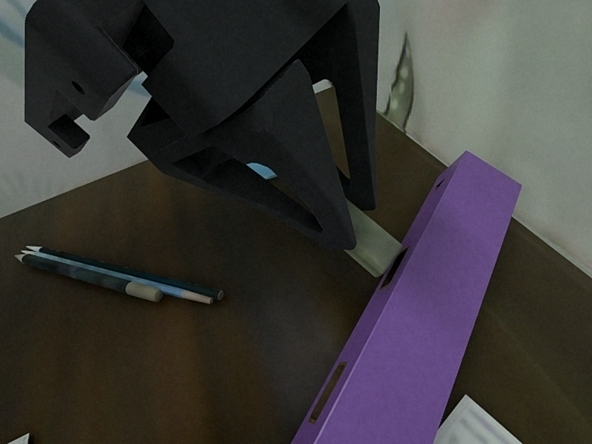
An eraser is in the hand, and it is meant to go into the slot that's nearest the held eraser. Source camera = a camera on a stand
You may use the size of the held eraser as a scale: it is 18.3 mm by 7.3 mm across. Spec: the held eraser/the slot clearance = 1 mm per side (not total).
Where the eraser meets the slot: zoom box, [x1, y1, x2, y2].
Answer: [340, 210, 440, 310]
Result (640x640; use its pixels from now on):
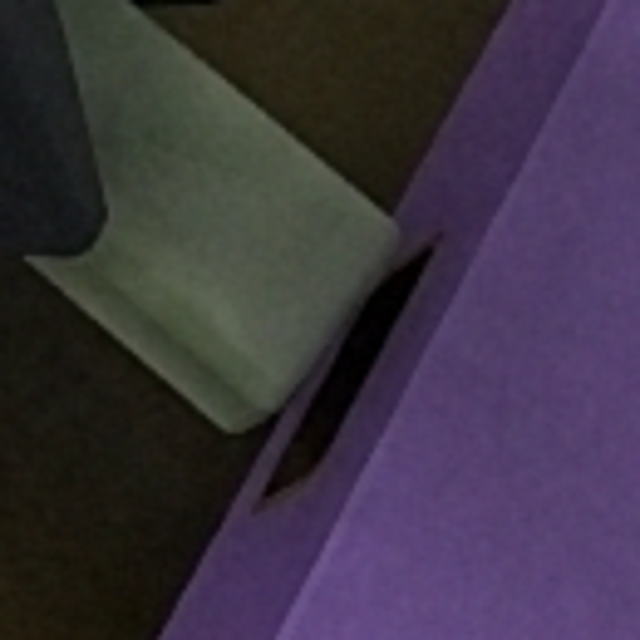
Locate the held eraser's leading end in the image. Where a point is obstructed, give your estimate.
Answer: [324, 336]
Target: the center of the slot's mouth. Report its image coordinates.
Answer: [347, 372]
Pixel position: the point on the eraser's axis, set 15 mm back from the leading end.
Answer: [152, 191]
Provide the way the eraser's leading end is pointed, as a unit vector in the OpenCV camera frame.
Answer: [0.75, 0.65, -0.15]
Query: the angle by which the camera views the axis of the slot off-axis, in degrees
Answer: 77°
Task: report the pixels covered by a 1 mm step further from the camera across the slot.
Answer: 3.4
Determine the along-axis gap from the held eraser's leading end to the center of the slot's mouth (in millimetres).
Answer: 3.1 mm
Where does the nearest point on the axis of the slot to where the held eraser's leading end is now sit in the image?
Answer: [309, 345]
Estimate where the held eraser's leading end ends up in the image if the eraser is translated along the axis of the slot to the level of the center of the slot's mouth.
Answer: [362, 363]
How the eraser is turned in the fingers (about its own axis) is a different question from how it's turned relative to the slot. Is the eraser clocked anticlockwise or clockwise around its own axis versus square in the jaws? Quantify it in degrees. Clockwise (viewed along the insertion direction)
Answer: Anticlockwise, 1°
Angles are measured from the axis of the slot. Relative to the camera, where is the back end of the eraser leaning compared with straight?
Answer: Away from the camera
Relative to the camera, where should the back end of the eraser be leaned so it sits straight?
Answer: Toward the camera
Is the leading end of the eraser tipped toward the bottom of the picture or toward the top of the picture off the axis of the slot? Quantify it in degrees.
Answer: Down, 5°
